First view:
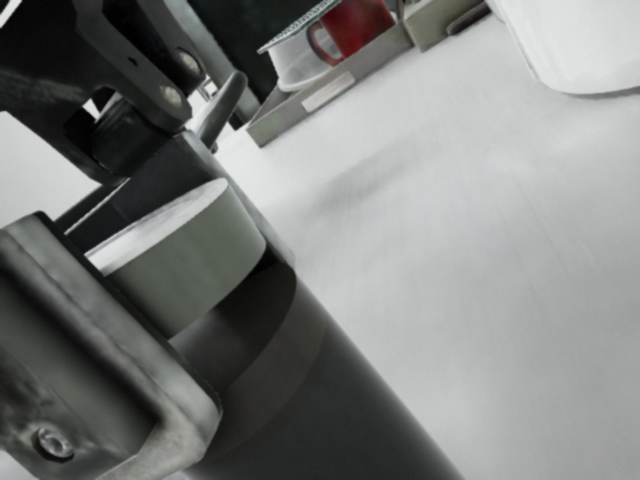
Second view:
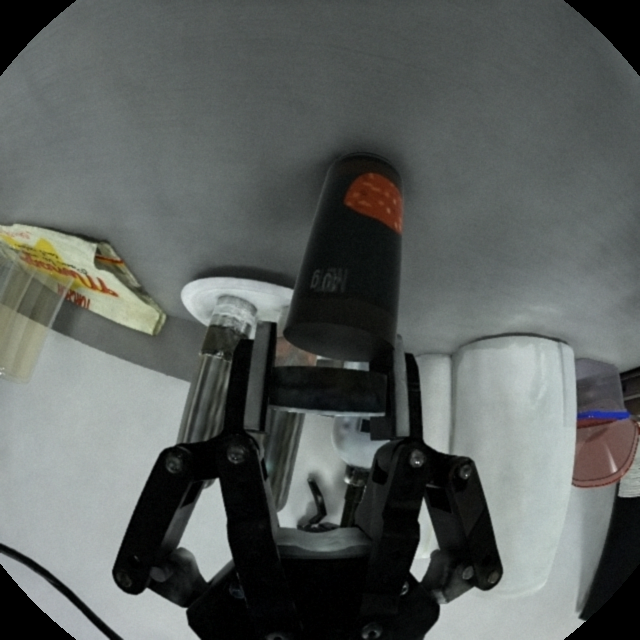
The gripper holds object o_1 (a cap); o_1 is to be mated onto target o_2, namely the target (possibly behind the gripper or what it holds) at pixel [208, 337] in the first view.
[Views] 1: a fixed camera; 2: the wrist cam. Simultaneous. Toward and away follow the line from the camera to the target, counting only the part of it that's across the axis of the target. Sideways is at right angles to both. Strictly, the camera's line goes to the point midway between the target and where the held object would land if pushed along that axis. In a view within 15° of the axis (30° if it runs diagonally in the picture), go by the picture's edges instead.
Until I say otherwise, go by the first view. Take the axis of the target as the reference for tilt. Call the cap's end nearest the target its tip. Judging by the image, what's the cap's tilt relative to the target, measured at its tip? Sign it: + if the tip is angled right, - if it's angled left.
-8°

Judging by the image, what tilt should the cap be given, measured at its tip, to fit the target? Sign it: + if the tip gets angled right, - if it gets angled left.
8°

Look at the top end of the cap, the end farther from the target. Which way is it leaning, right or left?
Right

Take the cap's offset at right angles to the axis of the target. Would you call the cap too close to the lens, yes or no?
Yes

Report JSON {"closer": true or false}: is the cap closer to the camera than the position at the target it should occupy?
{"closer": true}

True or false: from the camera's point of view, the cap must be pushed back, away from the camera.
True

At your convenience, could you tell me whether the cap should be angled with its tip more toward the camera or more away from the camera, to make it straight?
Away

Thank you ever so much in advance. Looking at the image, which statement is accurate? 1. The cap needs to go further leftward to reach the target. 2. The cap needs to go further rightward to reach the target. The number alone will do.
2

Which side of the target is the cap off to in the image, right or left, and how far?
Left, 0.8 mm
